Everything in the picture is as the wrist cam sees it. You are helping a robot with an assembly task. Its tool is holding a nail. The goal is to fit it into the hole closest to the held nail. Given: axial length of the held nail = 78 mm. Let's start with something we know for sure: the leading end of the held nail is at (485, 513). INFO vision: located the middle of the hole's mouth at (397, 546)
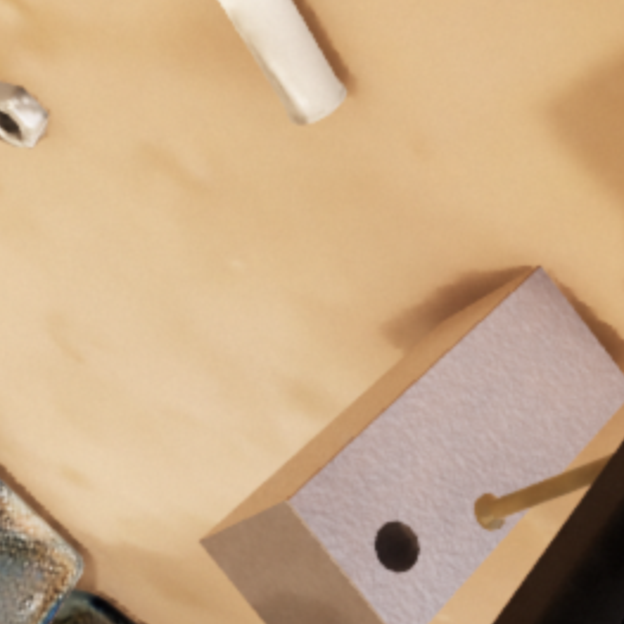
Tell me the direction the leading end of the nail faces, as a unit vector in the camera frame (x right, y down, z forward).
[-0.64, 0.36, 0.68]
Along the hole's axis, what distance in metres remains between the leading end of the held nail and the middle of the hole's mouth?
0.022 m
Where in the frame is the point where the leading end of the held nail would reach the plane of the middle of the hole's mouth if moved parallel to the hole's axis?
(397, 545)
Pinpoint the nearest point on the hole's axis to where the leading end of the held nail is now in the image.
(484, 515)
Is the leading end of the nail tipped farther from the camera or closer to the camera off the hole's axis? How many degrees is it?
8° closer
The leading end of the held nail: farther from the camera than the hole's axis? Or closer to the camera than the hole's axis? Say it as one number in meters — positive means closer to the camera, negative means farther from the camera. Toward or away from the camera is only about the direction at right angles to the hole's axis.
0.000
